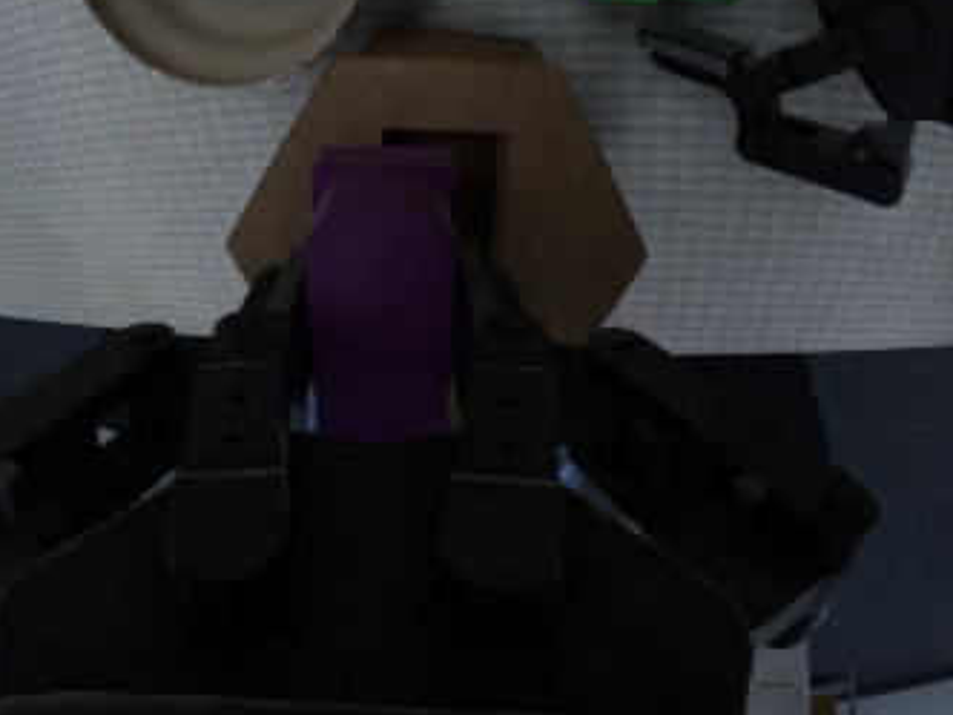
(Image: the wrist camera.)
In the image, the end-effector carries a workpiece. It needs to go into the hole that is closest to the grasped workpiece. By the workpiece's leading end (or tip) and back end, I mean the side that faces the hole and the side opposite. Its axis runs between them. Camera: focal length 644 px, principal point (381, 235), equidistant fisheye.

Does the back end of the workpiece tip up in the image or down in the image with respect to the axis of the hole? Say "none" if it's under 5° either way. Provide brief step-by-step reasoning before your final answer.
Leading end at (385, 265)
30 mm back along its center line: (382, 328)
If it were straight, that would be at (382, 299)
The difference has a component of 29.3 px down in the image
At about 4.55 px/mm, that's 29.3 / 4.55 = 6.4 mm
Its back end leans asin(6.4 / 30) = 12° that way, so its leading end points up in the image
Answer: down
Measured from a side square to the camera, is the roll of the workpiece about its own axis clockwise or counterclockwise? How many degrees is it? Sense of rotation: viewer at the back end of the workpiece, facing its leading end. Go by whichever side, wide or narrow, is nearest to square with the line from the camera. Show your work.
Across its leading end, its midline runs from (324, 265) to (446, 266)
Square to the camera, that would run from (324, 262) to (446, 269)
So it's rolled about 3° counterclockwise
Answer: 3° counterclockwise
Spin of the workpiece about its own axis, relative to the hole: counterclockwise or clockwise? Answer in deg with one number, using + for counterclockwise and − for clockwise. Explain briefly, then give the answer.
Across its leading end, its midline runs from (324, 265) to (446, 266)
Matched to the hole, that would run from (324, 264) to (446, 267)
So it's rolled about 1° counterclockwise
Answer: 1
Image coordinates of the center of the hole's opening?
(441, 251)
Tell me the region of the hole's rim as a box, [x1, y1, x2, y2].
[375, 128, 510, 365]
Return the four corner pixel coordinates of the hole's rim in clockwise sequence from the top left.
(380, 128), (510, 132), (496, 365), (375, 362)
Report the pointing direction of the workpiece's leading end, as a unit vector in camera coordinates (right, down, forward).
[0.03, -0.39, 0.92]
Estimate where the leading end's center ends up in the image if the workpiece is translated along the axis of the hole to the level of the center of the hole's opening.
(387, 251)
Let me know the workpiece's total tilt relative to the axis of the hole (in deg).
12
